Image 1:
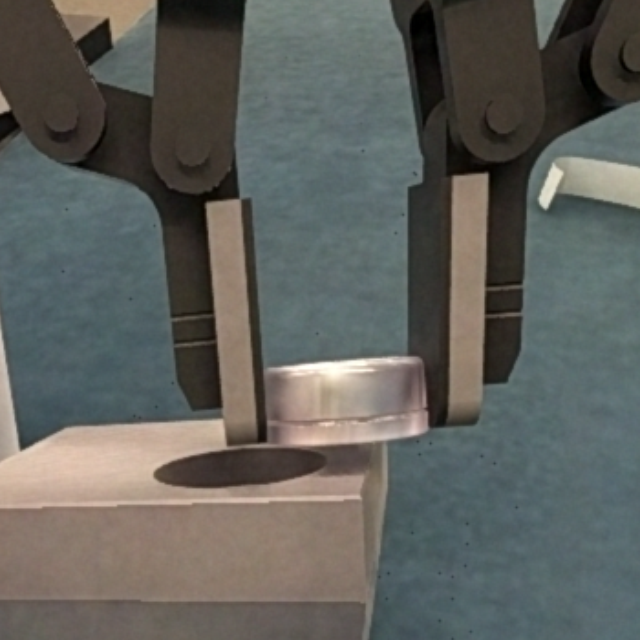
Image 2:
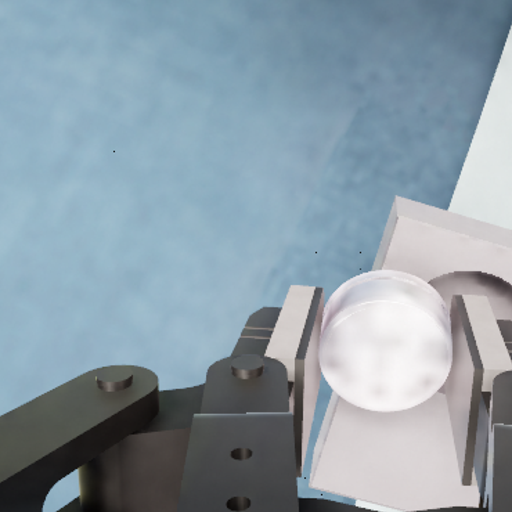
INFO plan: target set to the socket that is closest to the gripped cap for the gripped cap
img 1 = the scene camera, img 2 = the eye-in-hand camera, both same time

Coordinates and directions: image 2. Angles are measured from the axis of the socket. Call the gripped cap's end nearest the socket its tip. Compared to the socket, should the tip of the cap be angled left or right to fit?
Left.
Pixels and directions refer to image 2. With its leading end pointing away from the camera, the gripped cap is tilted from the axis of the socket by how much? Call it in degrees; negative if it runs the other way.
-5
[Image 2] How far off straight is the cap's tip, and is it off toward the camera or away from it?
5°, toward the camera
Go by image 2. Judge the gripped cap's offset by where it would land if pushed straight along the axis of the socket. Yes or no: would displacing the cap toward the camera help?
No
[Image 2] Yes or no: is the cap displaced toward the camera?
Yes
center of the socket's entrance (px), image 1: (239, 466)
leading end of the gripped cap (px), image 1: (342, 436)
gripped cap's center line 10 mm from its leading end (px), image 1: (339, 376)
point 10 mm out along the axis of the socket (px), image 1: (235, 409)
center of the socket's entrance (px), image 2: (465, 335)
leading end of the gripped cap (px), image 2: (385, 328)
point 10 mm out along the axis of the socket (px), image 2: (470, 355)
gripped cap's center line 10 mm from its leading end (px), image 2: (385, 353)
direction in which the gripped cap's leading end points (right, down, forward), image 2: [0.02, -0.42, 0.91]
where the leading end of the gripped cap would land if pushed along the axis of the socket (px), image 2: (385, 320)
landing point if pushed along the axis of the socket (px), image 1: (343, 460)
